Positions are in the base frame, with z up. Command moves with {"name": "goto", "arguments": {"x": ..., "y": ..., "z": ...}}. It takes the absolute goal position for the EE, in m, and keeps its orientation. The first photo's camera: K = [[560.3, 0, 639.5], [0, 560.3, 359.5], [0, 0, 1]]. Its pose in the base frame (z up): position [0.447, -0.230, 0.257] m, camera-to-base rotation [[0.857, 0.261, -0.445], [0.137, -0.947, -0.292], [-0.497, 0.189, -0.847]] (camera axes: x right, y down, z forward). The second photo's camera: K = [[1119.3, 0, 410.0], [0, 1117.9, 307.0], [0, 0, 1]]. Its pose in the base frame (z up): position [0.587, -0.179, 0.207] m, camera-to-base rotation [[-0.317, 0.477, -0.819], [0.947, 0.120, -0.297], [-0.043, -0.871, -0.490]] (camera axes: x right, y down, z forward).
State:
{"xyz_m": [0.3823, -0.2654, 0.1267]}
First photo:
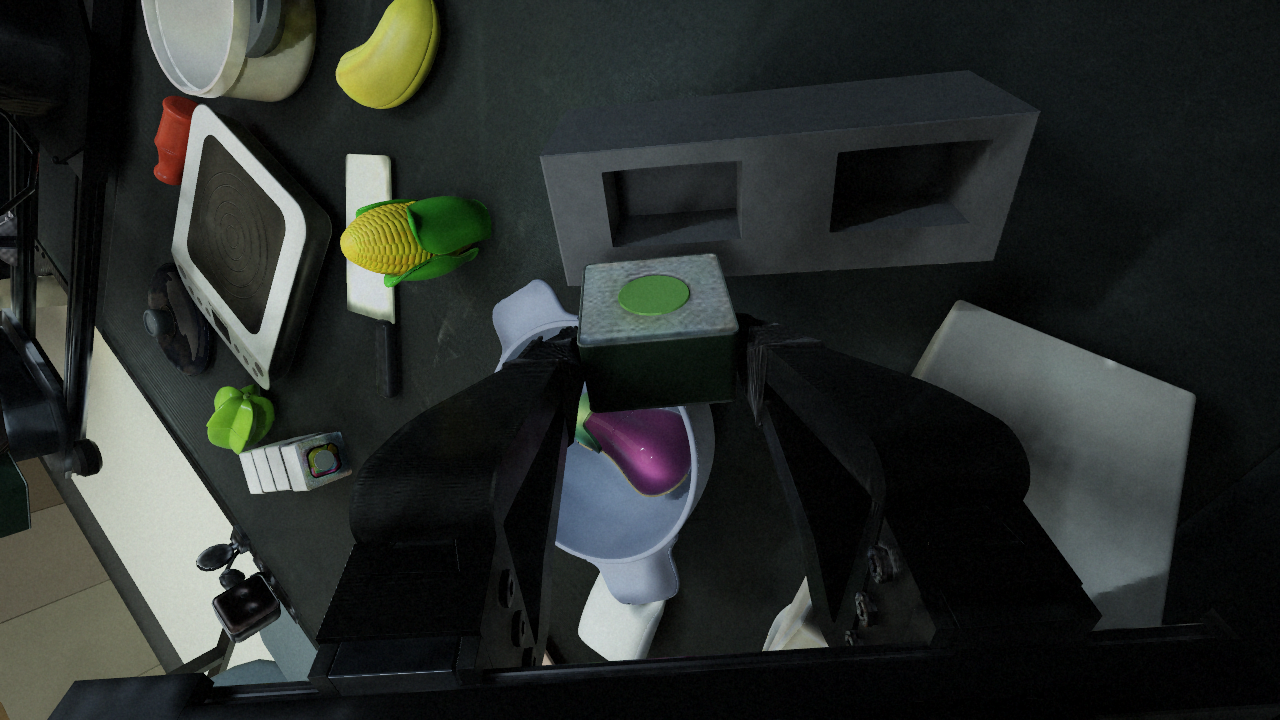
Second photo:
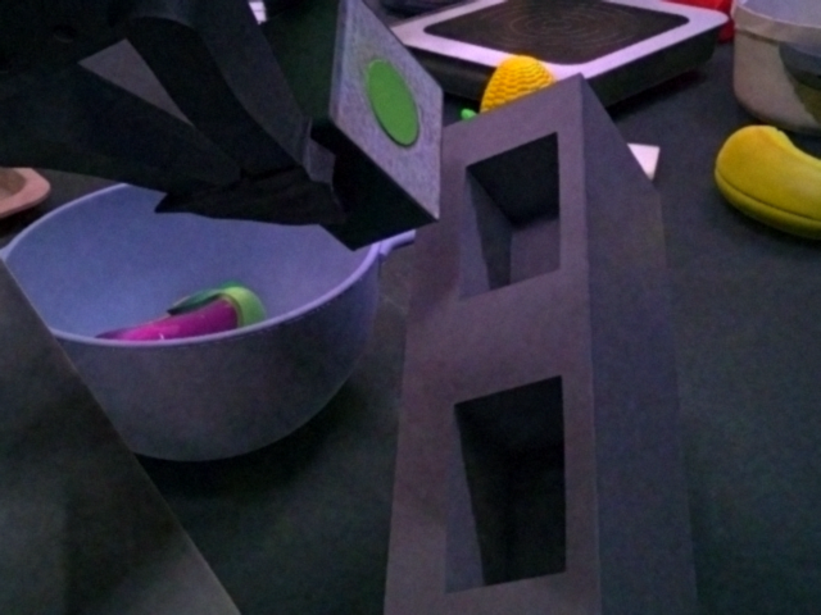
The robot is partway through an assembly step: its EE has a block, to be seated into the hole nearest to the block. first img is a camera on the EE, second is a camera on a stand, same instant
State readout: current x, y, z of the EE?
[0.3823, -0.2654, 0.1267]
